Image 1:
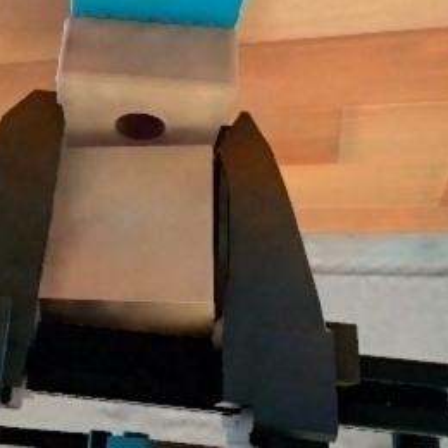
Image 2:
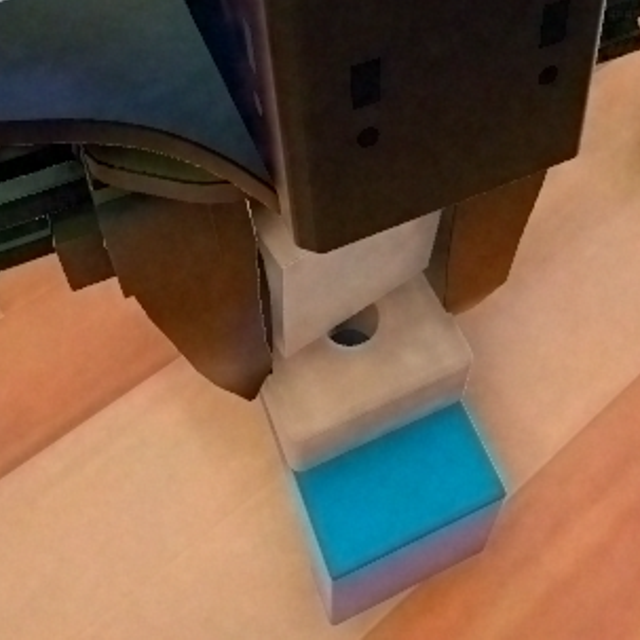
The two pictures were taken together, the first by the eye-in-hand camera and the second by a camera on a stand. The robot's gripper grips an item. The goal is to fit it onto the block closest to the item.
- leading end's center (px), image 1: (135, 190)
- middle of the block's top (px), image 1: (140, 131)
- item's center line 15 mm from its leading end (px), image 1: (130, 261)
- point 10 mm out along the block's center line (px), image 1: (136, 179)
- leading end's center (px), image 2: (317, 232)
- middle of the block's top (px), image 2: (348, 313)
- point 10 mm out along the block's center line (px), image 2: (349, 280)
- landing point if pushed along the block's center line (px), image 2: (318, 252)
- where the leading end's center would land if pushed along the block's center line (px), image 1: (137, 163)
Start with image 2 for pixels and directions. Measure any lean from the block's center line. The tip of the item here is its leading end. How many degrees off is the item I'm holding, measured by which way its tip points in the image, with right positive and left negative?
-2°
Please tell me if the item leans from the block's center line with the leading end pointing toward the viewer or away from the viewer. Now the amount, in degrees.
away, 4°
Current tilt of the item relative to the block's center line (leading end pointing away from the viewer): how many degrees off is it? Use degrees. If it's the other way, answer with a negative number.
4
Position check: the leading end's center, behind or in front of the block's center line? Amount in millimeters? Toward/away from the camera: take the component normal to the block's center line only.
behind, 11 mm
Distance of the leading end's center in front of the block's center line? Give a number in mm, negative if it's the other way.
-11
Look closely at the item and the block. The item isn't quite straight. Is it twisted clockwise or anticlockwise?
anticlockwise
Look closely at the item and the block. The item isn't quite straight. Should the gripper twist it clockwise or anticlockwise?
clockwise
